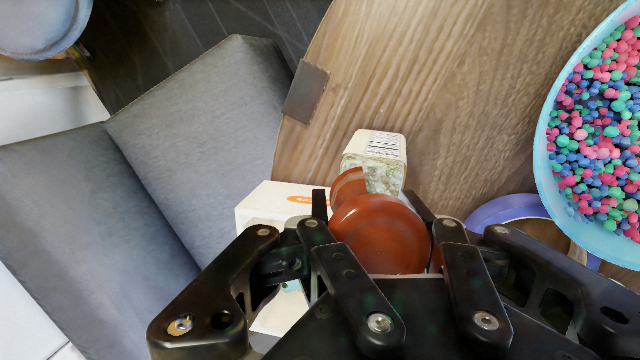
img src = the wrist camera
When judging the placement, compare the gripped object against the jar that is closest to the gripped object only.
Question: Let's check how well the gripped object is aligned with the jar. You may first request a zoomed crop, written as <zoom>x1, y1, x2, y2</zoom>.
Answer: <zoom>270, 120, 490, 340</zoom>
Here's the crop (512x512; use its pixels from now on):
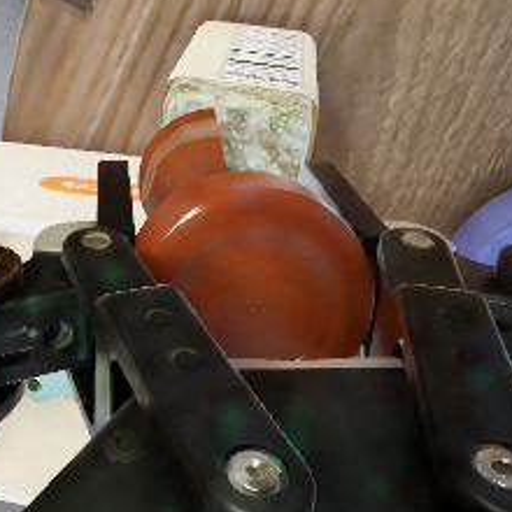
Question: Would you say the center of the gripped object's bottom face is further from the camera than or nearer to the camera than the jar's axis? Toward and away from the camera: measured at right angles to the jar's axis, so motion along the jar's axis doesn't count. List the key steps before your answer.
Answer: Leading end at (238,280), jar at (218,205)
Gap along the axis ≈ 36.3 mm
Pushed straight on, it lands at (250,197)
Its miss has a component of 13.9 px nearer to the camera
Scale that way ≈ 3.72 px/mm
Offset = 13.9 / 3.72 = 3.7 mm
=> Nearer
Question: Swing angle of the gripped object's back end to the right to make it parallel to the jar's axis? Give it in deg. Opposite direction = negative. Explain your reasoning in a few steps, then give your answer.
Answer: Leading end at (238,280)
10 mm back along its center line: (249,304)
If it were straight, that would be at (233,310)
The difference has a component of 13.9 px to the right
At about 5.67 px/mm, that's 13.9 / 5.67 = 2.5 mm
Its back end leans asin(2.5 / 10) = 14° that way, so its leading end points to the left
=> -14
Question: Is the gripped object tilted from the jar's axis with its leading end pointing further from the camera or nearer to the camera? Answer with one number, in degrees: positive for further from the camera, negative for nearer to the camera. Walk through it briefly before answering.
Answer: Leading end at (238,280)
10 mm back along its center line: (249,304)
If it were straight, that would be at (233,310)
The difference has a component of 8.3 px nearer to the camera
At about 4.63 px/mm, that's 8.3 / 4.63 = 1.8 mm
Its back end leans asin(1.8 / 10) = 10° that way, so its leading end points further from the camera
=> +10
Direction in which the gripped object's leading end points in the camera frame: [-0.04, -0.24, 0.97]
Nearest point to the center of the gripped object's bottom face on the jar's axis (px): (198,288)
